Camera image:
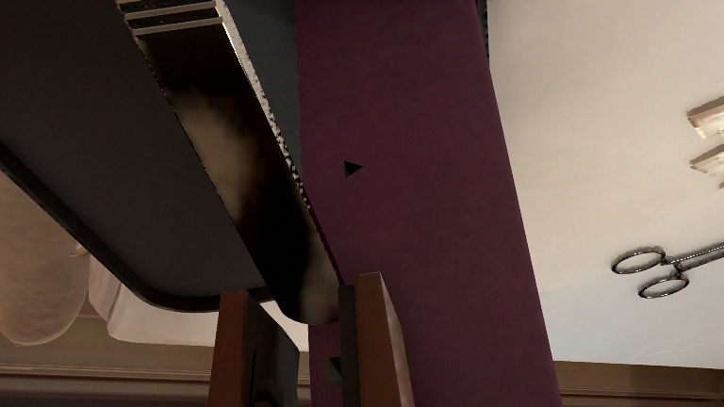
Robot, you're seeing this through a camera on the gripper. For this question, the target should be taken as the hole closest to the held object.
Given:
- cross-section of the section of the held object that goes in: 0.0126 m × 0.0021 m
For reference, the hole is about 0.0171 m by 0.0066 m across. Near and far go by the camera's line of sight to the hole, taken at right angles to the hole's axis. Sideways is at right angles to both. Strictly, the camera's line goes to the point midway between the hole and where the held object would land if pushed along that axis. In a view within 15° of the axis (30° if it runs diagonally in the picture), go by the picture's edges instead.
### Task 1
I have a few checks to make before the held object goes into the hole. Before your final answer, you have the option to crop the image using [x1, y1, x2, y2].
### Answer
[180, 97, 490, 407]
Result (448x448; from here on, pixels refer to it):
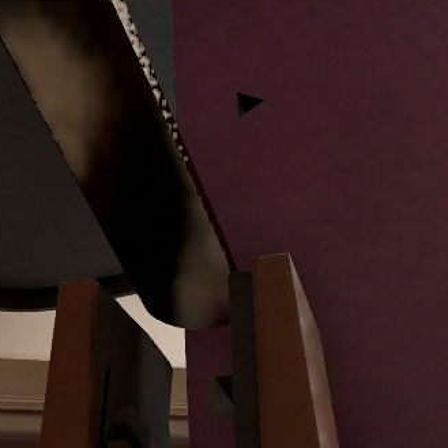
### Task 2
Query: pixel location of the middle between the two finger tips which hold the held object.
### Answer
[198, 316]
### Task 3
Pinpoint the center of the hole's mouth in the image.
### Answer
[270, 389]
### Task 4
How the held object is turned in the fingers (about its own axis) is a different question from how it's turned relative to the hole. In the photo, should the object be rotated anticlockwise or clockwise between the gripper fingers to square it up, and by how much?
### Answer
It should be rotated 2.7° anticlockwise between the fingers.
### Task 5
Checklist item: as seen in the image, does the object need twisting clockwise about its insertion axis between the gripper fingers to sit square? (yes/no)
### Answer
No
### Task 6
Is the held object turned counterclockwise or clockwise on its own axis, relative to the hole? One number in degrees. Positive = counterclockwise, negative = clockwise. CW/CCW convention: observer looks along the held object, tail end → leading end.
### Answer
-4.0
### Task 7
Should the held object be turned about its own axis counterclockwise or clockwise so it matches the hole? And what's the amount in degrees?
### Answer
counterclockwise, 4.0°
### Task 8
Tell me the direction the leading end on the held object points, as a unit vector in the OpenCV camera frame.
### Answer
[0.18, 0.59, 0.79]
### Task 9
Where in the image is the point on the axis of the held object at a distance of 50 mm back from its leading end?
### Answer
[84, 67]
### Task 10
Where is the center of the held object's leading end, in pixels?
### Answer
[206, 322]
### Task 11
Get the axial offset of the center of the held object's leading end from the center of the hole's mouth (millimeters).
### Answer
32.1 mm
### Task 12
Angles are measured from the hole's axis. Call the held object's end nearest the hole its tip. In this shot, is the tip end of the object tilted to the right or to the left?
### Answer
It's tilted to the left.
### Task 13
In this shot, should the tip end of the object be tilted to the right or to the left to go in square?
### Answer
It should be tilted to the right.
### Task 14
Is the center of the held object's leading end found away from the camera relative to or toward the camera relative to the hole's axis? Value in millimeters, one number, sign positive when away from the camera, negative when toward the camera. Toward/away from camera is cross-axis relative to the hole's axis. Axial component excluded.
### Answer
-0.2
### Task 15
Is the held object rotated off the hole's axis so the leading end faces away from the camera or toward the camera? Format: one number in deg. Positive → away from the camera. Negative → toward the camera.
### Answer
-4.9
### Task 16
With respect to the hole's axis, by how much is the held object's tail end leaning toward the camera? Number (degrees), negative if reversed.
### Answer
-4.9
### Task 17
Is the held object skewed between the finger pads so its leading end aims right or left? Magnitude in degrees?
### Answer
left, 0.2°
